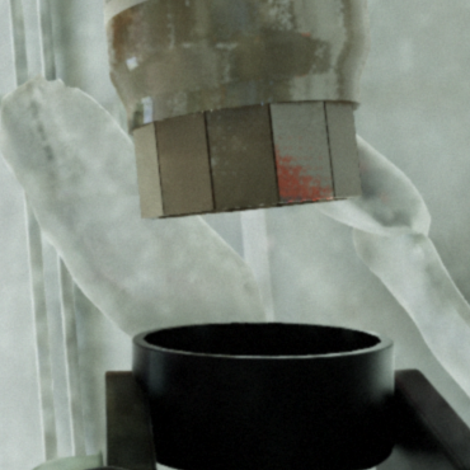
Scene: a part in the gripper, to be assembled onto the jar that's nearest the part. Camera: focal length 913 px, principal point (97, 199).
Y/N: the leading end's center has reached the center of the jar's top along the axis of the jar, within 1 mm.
no
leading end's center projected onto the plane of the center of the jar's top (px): (246, 209)
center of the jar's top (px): (250, 209)
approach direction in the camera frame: [-0.09, -0.99, 0.04]
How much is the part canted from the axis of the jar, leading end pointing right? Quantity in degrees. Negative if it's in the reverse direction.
5
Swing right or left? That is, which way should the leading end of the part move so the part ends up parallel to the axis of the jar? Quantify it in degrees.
left, 5°
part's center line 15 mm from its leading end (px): (261, 423)
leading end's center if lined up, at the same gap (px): (263, 335)
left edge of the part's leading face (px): (132, 336)
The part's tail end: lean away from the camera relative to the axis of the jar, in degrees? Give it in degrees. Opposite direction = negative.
1
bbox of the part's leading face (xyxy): [131, 321, 393, 358]
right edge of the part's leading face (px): (392, 338)
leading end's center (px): (259, 337)
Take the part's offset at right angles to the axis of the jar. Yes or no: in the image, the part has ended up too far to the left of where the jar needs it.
Yes
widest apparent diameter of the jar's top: 219 px
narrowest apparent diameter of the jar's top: 3 px
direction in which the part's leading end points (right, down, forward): [-0.02, -1.00, 0.01]
